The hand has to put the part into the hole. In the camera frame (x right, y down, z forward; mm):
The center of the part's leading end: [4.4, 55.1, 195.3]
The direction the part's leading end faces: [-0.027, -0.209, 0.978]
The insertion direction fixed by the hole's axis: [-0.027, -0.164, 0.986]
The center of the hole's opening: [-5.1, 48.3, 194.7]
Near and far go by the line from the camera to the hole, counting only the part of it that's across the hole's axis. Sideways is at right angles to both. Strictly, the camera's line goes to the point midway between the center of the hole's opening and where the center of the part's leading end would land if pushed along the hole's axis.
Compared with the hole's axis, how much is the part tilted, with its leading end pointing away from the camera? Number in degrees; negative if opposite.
-3
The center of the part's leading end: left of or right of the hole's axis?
right
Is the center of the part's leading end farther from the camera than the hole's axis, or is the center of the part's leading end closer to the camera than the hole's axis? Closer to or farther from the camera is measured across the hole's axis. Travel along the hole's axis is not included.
farther
